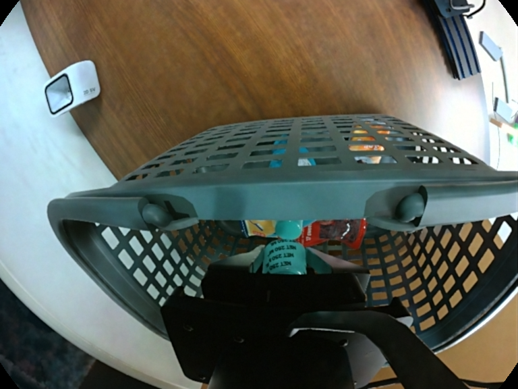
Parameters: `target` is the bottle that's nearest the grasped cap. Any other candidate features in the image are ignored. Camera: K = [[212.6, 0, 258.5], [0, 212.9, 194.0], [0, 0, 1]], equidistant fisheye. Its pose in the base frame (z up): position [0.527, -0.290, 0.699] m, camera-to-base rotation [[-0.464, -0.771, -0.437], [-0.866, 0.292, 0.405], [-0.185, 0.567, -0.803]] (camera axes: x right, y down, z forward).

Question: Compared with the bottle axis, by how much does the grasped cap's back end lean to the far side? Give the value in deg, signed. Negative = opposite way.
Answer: -1
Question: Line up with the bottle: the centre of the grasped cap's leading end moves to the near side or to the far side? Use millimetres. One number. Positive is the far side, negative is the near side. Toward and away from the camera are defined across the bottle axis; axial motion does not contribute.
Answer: -0.2
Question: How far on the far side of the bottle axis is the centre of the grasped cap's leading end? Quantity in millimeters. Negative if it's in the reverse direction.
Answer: 0.2
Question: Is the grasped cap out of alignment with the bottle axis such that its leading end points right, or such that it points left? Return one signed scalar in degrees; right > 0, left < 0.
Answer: -5
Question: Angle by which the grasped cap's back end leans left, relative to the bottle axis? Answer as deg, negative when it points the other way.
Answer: -5
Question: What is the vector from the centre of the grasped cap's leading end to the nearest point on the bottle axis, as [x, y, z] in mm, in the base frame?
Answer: [-0.1, -0.6, 0.0]
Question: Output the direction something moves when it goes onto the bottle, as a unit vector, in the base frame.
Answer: [0.00, 0.00, -1.00]
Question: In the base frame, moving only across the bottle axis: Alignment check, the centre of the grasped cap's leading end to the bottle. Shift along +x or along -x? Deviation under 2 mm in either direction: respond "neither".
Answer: neither
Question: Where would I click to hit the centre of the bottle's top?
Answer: (288, 231)
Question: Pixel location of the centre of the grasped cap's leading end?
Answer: (284, 252)
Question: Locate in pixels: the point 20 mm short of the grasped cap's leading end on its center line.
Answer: (284, 272)
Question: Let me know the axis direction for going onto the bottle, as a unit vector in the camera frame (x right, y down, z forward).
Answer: [0.18, -0.57, 0.80]
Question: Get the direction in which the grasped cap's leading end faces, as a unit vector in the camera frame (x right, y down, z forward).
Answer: [0.09, -0.56, 0.82]
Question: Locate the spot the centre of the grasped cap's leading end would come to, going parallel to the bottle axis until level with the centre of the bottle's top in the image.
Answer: (287, 231)
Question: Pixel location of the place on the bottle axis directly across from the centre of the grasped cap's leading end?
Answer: (285, 252)
